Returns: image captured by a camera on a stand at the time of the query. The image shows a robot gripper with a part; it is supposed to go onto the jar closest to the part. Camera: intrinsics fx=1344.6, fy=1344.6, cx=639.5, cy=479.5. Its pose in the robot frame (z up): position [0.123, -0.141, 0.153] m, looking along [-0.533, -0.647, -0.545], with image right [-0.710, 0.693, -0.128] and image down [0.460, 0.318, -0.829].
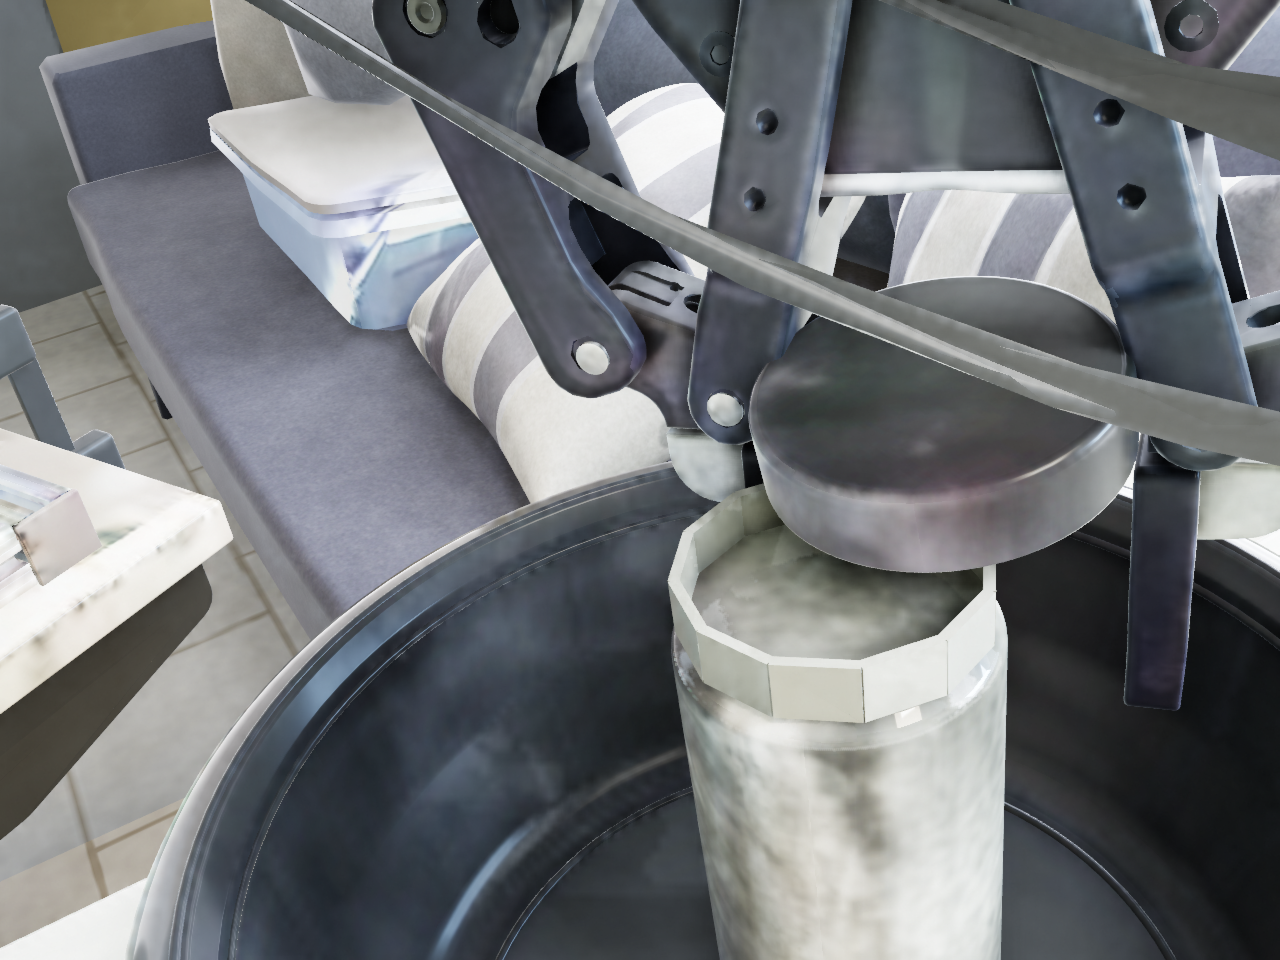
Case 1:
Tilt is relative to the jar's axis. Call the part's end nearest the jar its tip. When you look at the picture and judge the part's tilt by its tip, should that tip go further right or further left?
The tip should go further left.

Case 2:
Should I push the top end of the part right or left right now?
Right

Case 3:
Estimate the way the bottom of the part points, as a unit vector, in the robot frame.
[-0.14, 0.03, -0.99]

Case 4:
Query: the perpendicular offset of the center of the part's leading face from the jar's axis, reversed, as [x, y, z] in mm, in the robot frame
[19.4, -2.4, 0.0]

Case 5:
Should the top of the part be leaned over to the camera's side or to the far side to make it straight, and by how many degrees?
To the far side, 6 degrees.

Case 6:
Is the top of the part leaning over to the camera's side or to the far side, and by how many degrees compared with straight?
To the camera's side, 6 degrees.

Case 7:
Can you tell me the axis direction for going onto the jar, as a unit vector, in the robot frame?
[0.00, 0.00, -1.00]

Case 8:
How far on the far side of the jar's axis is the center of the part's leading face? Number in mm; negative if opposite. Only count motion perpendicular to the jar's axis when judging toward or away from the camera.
13.8

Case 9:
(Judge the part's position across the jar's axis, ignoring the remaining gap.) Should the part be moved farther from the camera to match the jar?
No

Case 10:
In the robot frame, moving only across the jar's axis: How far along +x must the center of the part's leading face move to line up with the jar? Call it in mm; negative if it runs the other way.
19.4

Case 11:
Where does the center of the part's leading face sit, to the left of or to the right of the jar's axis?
Right
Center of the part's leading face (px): [944, 447]
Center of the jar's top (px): [831, 559]
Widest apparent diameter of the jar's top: 328 px
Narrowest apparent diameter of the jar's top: 198 px
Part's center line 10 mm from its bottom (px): [934, 381]
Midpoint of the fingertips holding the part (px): [973, 654]
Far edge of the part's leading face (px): [933, 345]
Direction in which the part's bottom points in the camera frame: [0.25, 0.76, 0.60]
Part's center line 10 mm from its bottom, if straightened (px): [943, 376]
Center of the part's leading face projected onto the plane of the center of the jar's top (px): [944, 490]
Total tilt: 9°
